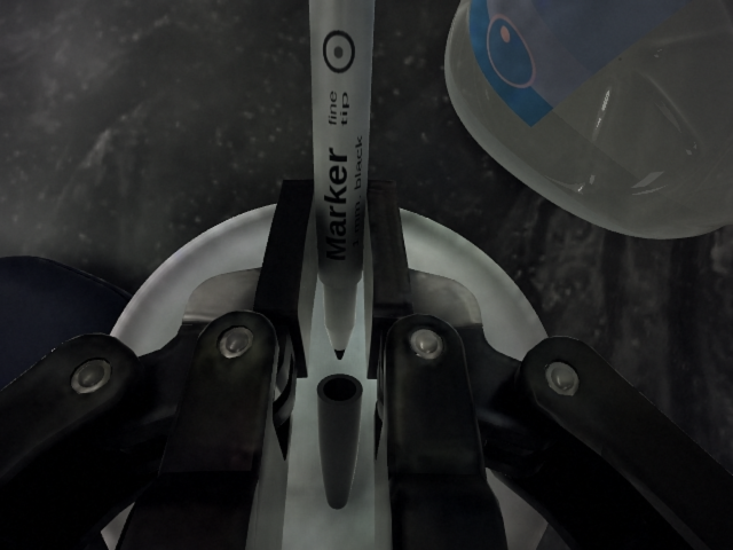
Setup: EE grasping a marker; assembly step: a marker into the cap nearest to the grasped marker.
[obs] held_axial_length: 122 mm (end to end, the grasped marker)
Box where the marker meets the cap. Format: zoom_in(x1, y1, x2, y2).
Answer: zoom_in(240, 250, 430, 440)
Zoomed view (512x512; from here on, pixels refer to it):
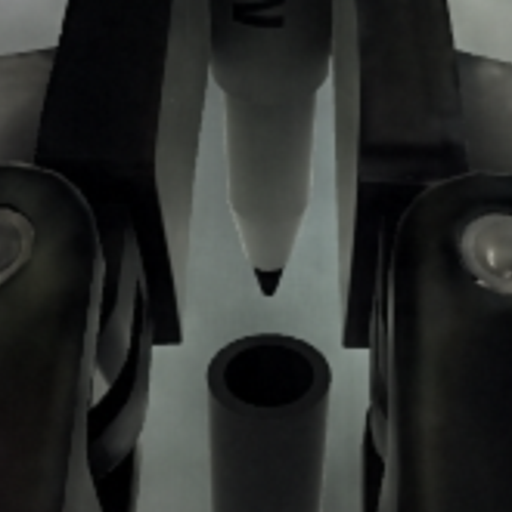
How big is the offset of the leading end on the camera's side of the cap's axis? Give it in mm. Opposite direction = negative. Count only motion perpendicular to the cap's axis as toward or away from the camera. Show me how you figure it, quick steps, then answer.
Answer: Leading end at (268, 293), cap at (269, 374)
Gap along the axis ≈ 3.0 mm
Pushed straight in, it lands at (268, 314)
Its miss has a component of 60.3 px farther from the camera
Scale that way ≈ 6.25 px/mm
Offset = 60.3 / 6.25 = 9.6 mm
=> -9.6
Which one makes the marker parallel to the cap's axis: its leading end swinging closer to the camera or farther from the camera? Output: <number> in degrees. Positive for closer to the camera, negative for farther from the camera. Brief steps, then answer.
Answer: If it were straight, the marker would be seen about 51° from end-on
It's seen about 36° from end-on
Its rear end leans 51 - 36 = 15° closer to the camera, so its leading end points farther from the camera
=> +15
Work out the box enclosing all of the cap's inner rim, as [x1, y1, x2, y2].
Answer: [223, 344, 314, 407]
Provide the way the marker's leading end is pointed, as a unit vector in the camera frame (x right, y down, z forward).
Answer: [-0.04, 0.72, 0.69]
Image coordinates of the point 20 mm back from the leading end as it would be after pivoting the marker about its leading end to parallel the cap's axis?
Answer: (271, 138)
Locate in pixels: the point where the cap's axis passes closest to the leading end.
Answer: (269, 352)
